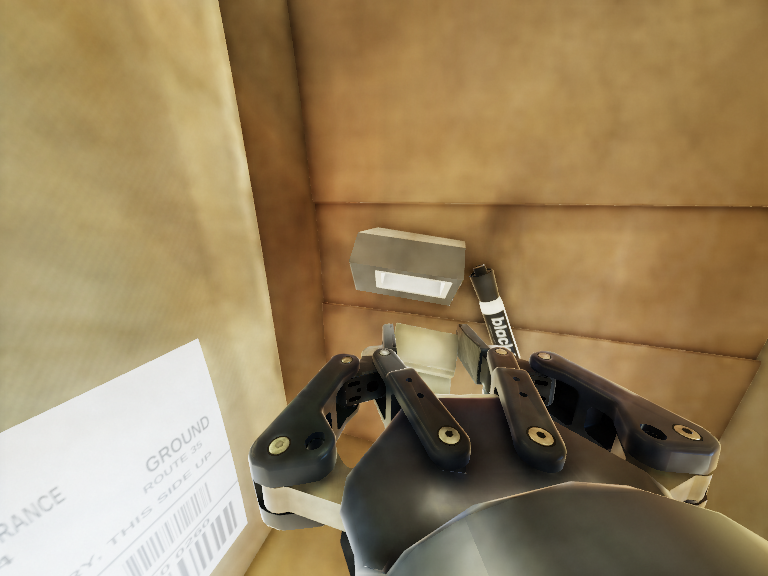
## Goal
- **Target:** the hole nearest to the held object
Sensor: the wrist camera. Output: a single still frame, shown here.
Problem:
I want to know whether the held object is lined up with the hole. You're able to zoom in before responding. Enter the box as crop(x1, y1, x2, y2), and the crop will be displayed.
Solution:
crop(350, 250, 500, 400)
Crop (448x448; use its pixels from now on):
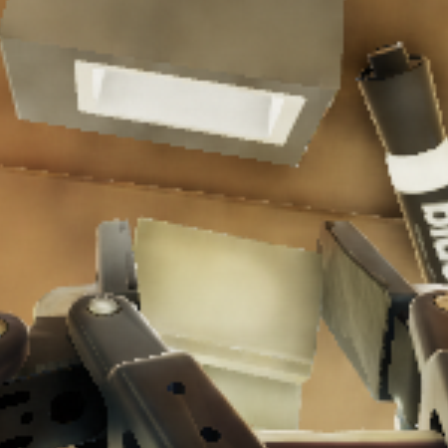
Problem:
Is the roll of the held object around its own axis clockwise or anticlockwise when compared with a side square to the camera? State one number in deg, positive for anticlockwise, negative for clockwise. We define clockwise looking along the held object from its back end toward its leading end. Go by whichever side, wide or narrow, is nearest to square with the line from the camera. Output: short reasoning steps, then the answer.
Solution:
Across its leading end, its midline runs from [137, 228] to [318, 265]
Square to the camera, that would run from [137, 231] to [319, 262]
So it's rolled about 5° clockwise
So: -5
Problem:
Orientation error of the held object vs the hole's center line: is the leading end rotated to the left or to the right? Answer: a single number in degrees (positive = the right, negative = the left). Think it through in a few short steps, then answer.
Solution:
Leading end at [226, 246]
20 mm back along its center line: [214, 331]
If it were straight, that would be at [215, 331]
The difference has a component of 1.3 px to the left
At about 4.54 px/mm, that's 1.3 / 4.54 = 0.3 mm
Its back end leans asin(0.3 / 20) = 1° that way, so its leading end points to the right
So: 1
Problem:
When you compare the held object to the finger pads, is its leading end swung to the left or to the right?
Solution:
right
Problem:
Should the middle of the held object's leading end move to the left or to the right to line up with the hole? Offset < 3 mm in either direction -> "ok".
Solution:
left
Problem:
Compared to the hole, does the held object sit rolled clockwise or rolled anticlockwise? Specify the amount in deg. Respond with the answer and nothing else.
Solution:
0°
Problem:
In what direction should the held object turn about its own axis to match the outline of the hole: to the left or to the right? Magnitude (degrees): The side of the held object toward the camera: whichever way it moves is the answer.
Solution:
0°
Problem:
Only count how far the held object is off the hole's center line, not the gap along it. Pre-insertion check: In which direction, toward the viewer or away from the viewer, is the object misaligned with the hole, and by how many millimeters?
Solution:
Away from the viewer, 13.9 mm
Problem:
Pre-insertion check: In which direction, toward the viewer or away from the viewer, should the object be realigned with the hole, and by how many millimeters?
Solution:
Toward the viewer, 13.9 mm
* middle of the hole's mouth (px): [183, 104]
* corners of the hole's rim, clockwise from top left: [92, 67], [285, 98], [268, 139], [94, 109]
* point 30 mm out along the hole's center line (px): [164, 221]
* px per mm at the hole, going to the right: 4.2
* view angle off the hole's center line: 61°
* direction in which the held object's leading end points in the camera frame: [0.21, -0.86, 0.46]
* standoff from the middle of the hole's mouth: 28.7 mm
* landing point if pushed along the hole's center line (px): [239, 139]
